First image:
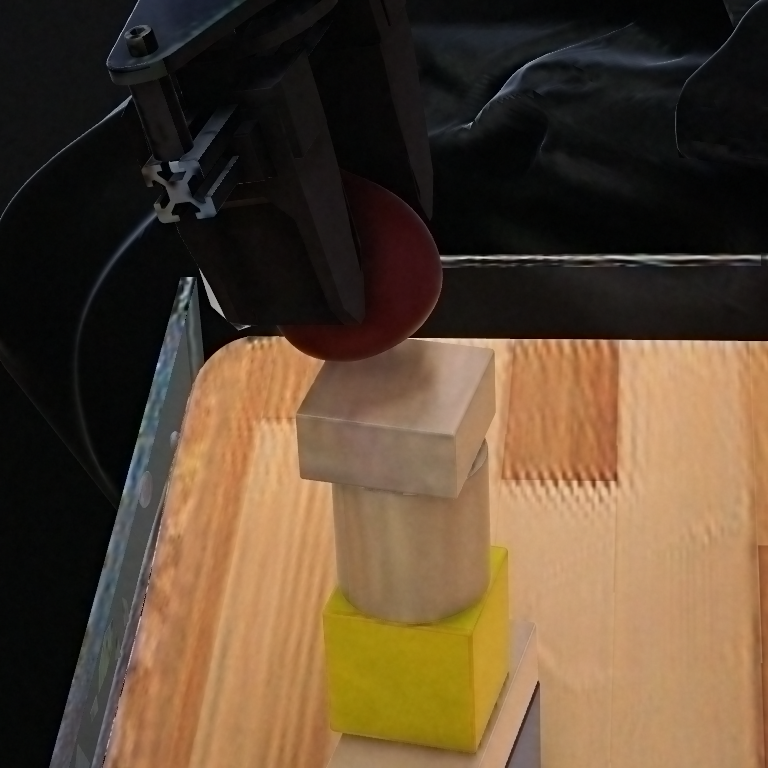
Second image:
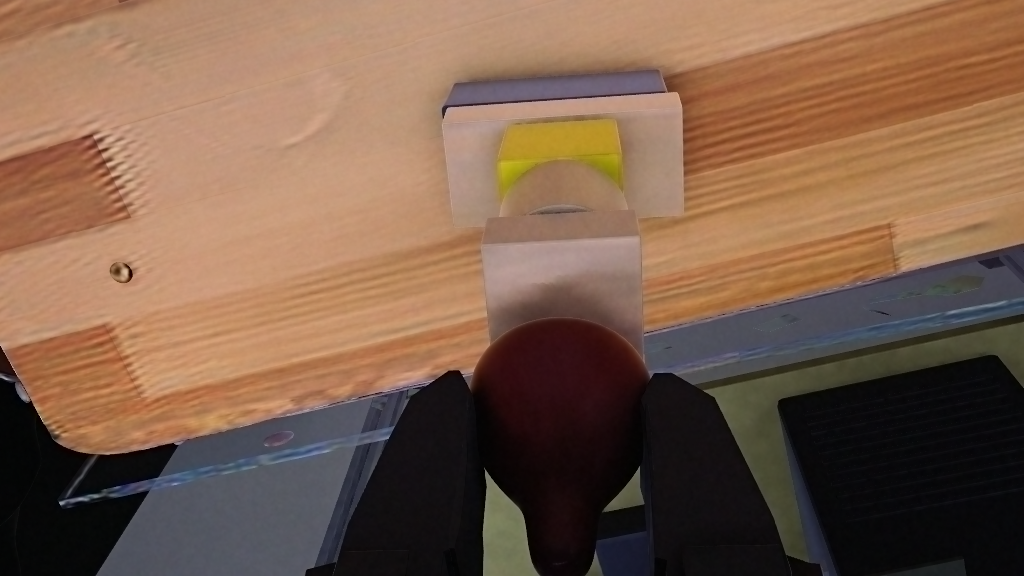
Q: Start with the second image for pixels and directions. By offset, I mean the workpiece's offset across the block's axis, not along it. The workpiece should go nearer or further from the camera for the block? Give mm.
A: Nearer, 3.4 mm.

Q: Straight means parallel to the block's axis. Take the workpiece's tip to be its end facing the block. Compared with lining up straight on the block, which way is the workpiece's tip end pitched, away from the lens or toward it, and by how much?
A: Toward the lens, 23°

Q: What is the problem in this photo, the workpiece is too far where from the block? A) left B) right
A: A
